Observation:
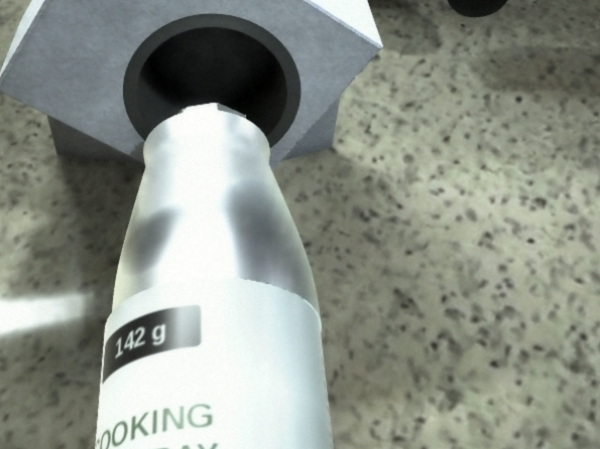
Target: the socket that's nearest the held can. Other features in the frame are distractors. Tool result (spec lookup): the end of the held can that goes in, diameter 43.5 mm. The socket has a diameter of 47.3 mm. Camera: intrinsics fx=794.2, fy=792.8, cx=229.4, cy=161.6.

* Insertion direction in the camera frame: [-0.02, -0.61, 0.79]
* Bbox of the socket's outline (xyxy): [136, 27, 287, 156]
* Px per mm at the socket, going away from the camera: 2.7
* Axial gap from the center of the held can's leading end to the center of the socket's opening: 11.3 mm
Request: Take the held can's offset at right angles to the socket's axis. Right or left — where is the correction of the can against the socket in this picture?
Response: Right
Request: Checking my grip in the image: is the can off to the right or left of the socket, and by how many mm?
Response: Left, 1.0 mm
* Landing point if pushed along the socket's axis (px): [208, 110]
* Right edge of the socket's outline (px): [288, 96]
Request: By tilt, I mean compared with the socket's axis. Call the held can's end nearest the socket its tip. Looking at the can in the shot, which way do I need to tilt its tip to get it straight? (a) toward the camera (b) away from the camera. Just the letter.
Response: b
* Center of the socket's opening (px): [211, 95]
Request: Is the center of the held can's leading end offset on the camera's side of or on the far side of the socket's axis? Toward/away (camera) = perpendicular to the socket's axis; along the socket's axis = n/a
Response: Far side
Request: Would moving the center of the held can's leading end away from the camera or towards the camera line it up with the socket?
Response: Towards
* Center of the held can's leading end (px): [208, 131]
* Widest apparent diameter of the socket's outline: 150 px
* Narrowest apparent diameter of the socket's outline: 129 px
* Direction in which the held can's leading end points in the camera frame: [-0.03, -0.77, 0.64]
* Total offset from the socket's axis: 5.8 mm
